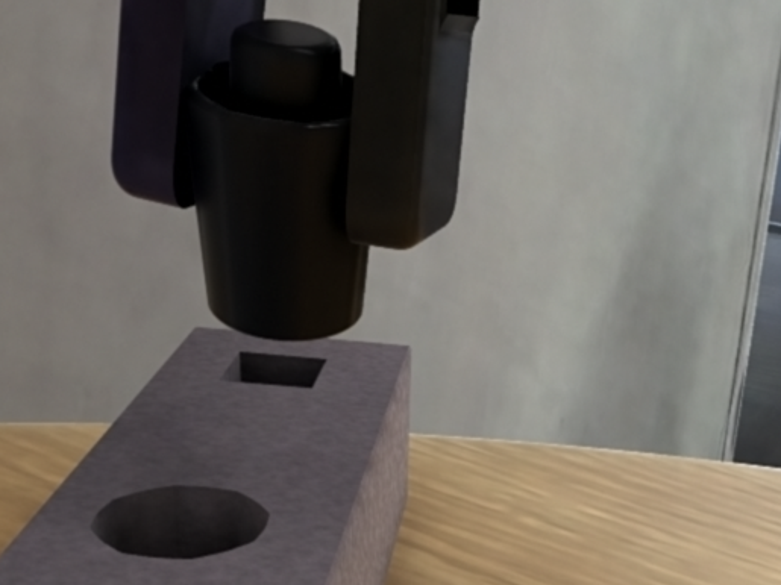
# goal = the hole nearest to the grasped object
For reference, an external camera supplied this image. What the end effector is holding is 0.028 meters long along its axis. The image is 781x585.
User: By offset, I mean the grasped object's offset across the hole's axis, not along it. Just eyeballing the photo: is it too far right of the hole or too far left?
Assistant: It's too far right.

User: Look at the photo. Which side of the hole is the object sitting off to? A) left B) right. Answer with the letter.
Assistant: B

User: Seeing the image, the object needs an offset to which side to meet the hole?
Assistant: The left

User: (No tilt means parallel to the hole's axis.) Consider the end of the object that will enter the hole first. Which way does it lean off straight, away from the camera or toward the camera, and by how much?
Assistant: Away from the camera, 10.5°

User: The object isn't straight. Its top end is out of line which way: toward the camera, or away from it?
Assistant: toward
